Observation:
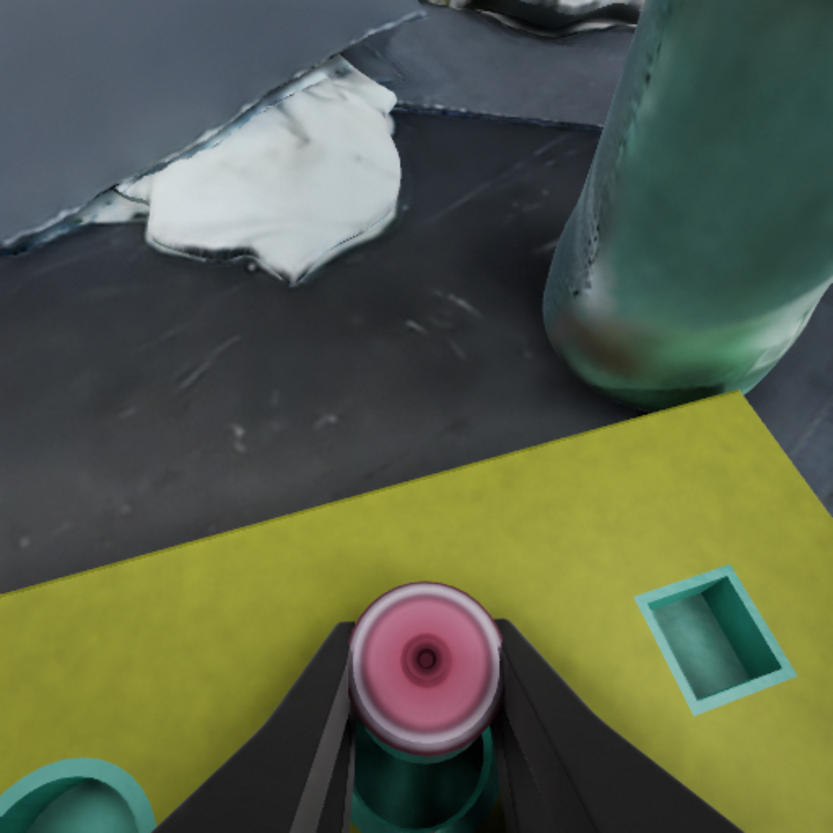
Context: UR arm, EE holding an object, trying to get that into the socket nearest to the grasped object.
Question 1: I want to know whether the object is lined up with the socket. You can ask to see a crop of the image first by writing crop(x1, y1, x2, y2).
crop(130, 353, 610, 833)
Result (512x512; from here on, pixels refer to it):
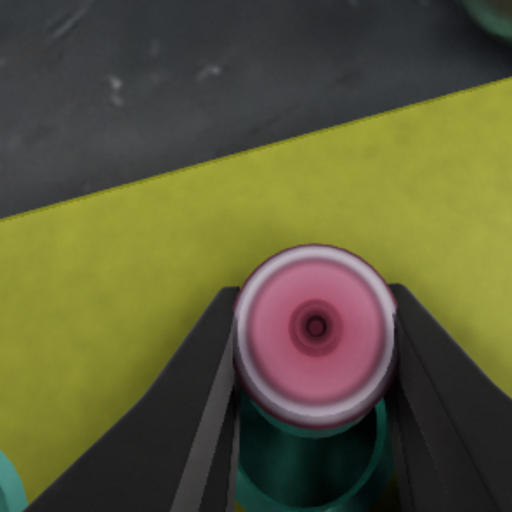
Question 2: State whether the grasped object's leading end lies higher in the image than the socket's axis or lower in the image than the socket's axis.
higher
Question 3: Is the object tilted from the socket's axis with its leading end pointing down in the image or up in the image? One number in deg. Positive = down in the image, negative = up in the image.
+1
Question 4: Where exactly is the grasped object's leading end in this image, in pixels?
[313, 351]
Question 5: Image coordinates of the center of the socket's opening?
[306, 415]
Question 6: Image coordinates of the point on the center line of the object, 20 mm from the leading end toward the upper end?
[316, 327]
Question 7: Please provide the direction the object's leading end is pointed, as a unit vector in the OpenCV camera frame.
[-0.01, 0.55, 0.84]
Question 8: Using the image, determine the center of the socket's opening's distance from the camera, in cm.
12.0 cm
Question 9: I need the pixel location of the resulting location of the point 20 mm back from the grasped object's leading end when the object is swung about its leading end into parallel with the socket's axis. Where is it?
[318, 330]
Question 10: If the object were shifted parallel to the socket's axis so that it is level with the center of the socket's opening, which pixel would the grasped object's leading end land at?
[312, 353]
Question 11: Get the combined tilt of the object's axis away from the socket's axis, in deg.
1 deg
